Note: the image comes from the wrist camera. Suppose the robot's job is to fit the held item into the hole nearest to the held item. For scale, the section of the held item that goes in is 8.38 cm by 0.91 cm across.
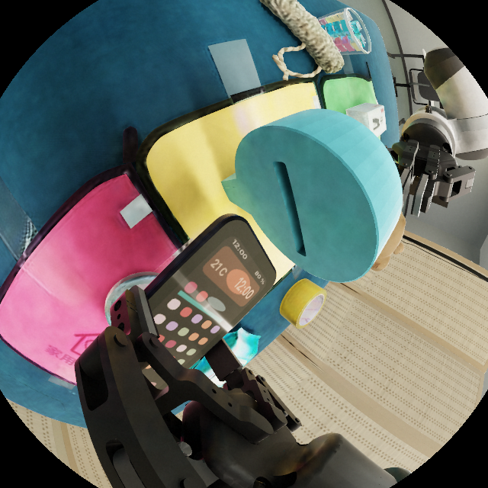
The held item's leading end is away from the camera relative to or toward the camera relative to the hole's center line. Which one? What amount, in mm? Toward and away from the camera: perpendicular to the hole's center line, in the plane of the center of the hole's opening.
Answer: away, 11.8 mm
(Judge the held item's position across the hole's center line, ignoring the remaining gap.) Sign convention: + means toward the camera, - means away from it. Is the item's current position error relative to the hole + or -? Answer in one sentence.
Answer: The error is -.
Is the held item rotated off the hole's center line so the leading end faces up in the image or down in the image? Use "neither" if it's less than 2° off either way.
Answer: up
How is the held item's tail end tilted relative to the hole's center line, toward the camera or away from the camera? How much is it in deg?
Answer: away, 4.1°
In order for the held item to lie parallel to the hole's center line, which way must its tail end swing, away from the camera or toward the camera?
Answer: toward
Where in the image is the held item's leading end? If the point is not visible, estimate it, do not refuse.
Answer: [261, 247]
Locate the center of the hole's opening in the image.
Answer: [292, 215]
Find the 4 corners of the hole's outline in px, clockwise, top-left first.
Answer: [271, 161], [284, 162], [306, 257], [296, 252]
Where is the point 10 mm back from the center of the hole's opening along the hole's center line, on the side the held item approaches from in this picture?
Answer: [283, 223]
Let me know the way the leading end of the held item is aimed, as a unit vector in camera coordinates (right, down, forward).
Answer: [0.69, -0.69, 0.21]
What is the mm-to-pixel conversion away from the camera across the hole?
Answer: 0.7
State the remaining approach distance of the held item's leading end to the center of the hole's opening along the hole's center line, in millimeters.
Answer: 30.7 mm
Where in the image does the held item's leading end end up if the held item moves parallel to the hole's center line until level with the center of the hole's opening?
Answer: [289, 223]
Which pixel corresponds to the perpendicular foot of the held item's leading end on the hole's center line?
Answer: [263, 240]
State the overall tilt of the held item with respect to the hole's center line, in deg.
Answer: 7.0°
